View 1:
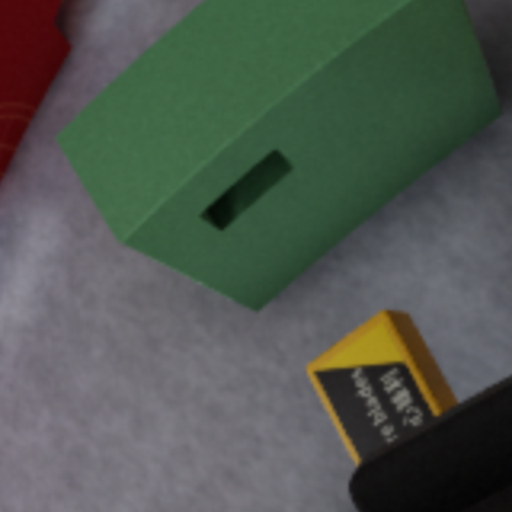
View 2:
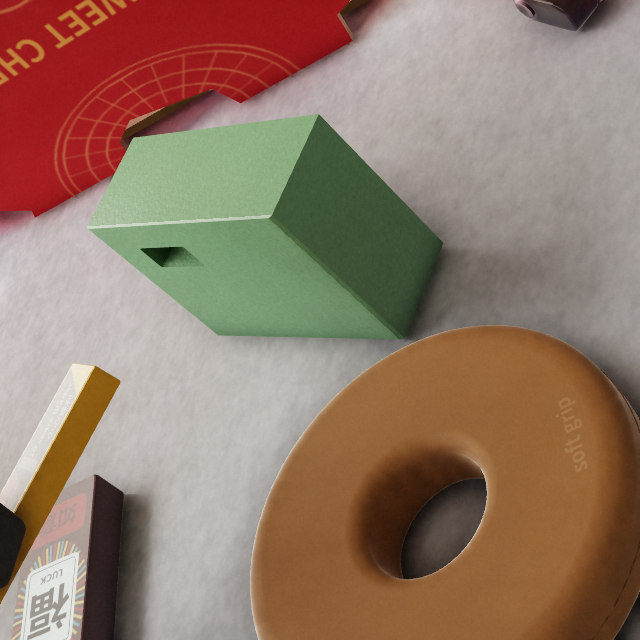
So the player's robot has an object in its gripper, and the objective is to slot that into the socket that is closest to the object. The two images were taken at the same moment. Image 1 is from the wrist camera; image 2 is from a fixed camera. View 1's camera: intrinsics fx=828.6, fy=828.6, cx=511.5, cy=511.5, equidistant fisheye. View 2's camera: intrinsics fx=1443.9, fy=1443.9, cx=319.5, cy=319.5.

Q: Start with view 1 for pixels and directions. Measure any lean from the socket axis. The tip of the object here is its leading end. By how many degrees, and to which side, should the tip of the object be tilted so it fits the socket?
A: 8° to the left
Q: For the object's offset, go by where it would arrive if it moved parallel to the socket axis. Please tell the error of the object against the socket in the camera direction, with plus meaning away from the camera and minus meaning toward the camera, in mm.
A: -4.7 mm
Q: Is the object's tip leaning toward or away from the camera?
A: It's leaning toward the camera.
